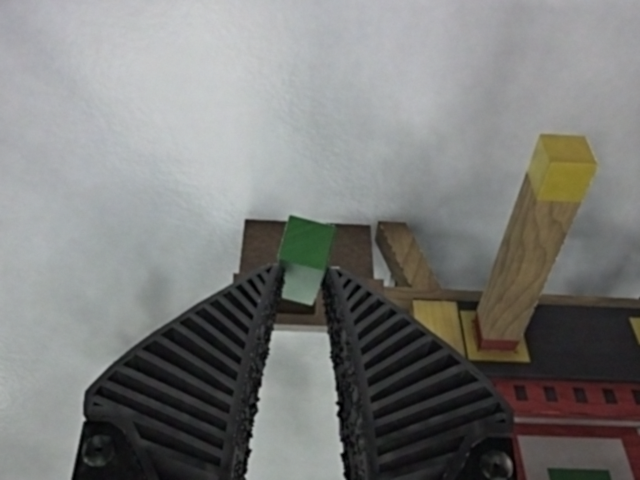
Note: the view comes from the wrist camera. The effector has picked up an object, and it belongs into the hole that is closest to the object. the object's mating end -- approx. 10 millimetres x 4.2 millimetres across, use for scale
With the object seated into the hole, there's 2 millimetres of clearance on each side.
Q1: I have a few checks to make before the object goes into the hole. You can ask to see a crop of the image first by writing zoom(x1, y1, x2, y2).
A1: zoom(240, 260, 340, 360)
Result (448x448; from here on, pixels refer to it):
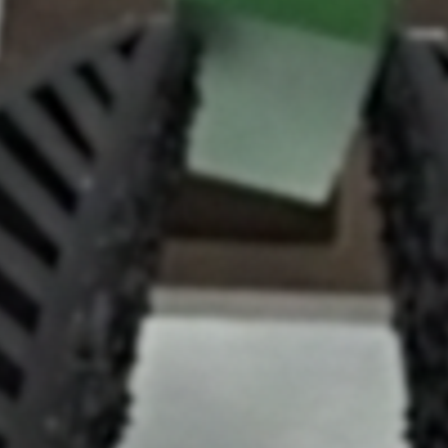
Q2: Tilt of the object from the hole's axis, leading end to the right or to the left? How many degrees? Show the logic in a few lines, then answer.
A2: Leading end at (260, 165)
50 mm back along its center line: (283, 29)
If it were straight, that would be at (284, 33)
The difference has a component of 1.3 px to the left
At about 18.99 px/mm, that's 1.3 / 18.99 = 0.1 mm
Its back end leans asin(0.1 / 50) = 0° that way
So: 0 degrees
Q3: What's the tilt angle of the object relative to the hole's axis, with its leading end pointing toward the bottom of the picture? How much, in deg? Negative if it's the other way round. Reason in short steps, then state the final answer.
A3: Leading end at (260, 165)
50 mm back along its center line: (283, 29)
If it were straight, that would be at (284, 33)
The difference has a component of 3.4 px toward the top of the picture
At about 18.69 px/mm, that's 3.4 / 18.69 = 0.2 mm
Its back end leans asin(0.2 / 50) = 0° that way
So: 0
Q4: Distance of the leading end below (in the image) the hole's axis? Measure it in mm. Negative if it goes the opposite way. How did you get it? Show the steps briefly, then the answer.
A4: Leading end at (260, 165), hole at (252, 192)
Gap along the axis ≈ 31.3 mm
Pushed straight in, it lands at (250, 221)
Its miss has a component of 28.9 px toward the bottom of the picture
Scale that way ≈ 12.74 px/mm
Offset = 28.9 / 12.74 = 2.3 mm
So: 2.3
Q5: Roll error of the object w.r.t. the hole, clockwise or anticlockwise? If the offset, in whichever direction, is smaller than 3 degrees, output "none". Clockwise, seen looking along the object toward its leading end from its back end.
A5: clockwise
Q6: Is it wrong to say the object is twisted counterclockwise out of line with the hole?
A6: Yes
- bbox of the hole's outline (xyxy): [160, 136, 344, 248]
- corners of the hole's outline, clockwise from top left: (165, 136), (344, 143), (340, 248), (160, 241)
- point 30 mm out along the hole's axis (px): (262, 135)
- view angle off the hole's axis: 8 degrees
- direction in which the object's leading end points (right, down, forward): [-0.05, 0.22, 0.97]
